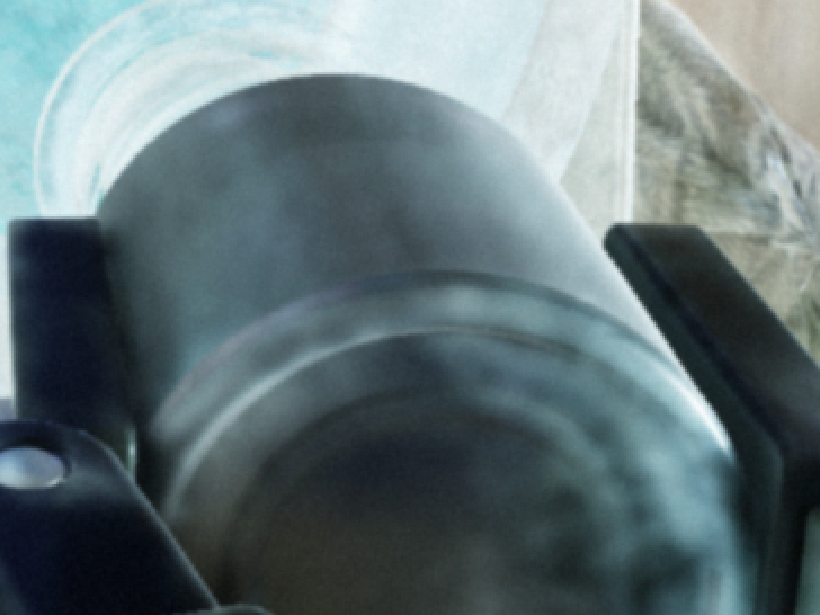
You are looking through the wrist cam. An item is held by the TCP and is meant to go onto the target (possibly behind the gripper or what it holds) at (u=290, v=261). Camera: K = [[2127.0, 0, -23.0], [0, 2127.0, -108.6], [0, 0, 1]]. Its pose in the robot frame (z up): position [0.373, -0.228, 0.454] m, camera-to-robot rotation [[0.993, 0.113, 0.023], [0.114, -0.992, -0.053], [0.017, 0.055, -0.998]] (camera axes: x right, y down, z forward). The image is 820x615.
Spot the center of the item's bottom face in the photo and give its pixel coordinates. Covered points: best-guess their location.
(331,314)

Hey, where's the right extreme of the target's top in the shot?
(481,260)

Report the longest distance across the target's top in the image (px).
382 px

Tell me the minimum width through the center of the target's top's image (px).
370 px

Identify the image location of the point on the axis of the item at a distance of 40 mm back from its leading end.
(435,570)

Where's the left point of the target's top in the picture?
(98,262)

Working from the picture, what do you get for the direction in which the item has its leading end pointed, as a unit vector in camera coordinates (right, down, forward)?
[0.00, -0.21, 0.98]

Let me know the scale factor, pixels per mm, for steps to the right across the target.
11.0

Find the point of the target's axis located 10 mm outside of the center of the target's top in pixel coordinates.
(309,288)

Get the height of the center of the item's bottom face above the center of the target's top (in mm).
20 mm

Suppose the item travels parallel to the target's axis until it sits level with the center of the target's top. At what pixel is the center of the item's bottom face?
(290,258)

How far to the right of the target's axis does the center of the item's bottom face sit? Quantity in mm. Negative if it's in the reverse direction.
0

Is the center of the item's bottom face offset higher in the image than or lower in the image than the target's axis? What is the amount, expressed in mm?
0 mm

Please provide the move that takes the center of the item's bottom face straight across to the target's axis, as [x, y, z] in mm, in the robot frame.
[0.0, -0.3, 0.0]

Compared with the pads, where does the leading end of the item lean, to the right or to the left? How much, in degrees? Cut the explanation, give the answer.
right, 1 degree

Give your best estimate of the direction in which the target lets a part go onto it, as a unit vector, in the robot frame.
[0.00, 0.00, -1.00]

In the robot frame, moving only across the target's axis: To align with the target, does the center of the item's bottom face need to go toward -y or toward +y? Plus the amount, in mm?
0 mm

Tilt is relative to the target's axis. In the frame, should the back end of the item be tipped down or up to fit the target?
up

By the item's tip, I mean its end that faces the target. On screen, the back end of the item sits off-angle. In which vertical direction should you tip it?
Up

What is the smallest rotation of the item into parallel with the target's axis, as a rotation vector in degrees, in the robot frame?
[-9, 0, 0]
